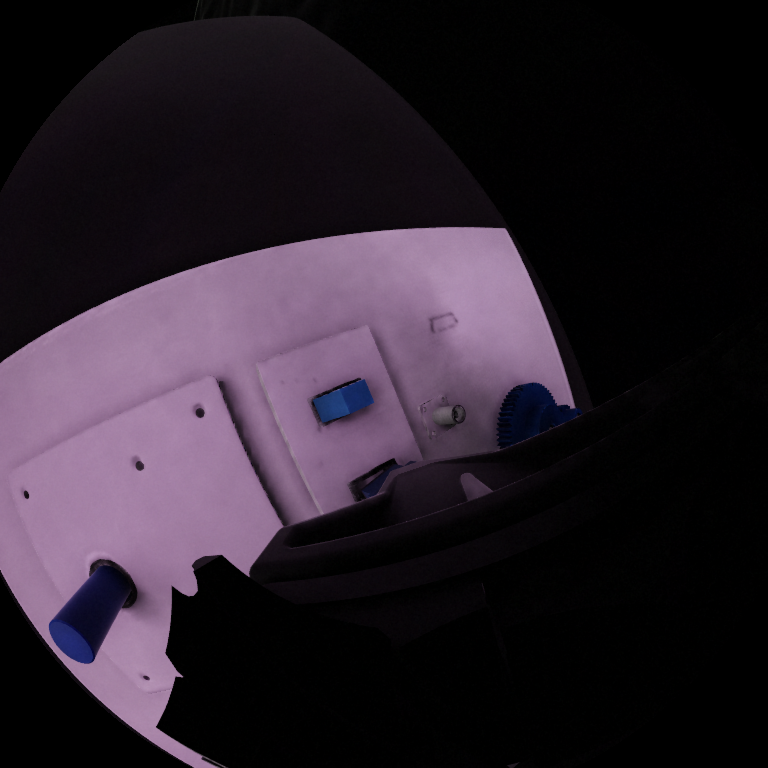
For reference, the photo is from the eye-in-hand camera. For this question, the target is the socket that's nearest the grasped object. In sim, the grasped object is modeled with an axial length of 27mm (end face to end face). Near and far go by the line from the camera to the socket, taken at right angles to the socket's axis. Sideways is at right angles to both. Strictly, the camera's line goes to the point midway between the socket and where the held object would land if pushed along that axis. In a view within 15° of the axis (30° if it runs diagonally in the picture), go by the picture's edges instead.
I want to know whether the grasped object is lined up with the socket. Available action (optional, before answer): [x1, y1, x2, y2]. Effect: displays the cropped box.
[330, 430, 430, 530]
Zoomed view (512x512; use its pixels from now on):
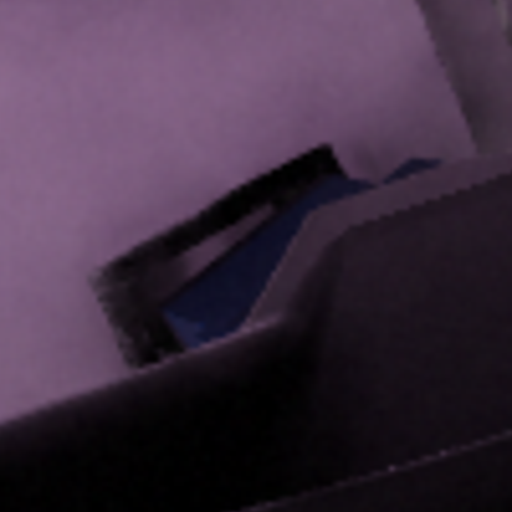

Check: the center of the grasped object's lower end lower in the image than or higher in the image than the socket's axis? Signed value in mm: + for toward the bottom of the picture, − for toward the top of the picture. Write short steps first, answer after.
Leading end at [269, 283], socket at [248, 283]
Gap along the axis ≈ 3.0 mm
Pushed straight in, it lands at [252, 277]
Its miss has a component of 6.8 px toward the top of the picture
Scale that way ≈ 12.52 px/mm
Offset = 6.8 / 12.52 = 0.5 mm
Final answer: -0.5

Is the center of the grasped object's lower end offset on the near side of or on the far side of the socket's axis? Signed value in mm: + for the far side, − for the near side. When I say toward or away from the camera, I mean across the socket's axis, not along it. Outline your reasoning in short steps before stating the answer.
Leading end at [269, 283], socket at [248, 283]
Gap along the axis ≈ 3.0 mm
Pushed straight in, it lands at [252, 277]
Its miss has a component of 1.3 px to the far side
Scale that way ≈ 11.26 px/mm
Offset = 1.3 / 11.26 = 0.1 mm
Final answer: 0.1

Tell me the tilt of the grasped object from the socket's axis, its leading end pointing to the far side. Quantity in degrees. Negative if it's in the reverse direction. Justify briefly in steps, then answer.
Leading end at [269, 283]
10 mm back along its center line: [338, 305]
If it were straight, that would be at [333, 304]
The difference has a component of 4.9 px to the far side
At about 12.0 px/mm, that's 4.9 / 12.0 = 0.4 mm
Its tail end leans asin(0.4 / 10) = 2° that way, so its leading end points to the near side
Final answer: -2
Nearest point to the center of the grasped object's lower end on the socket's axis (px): [265, 289]
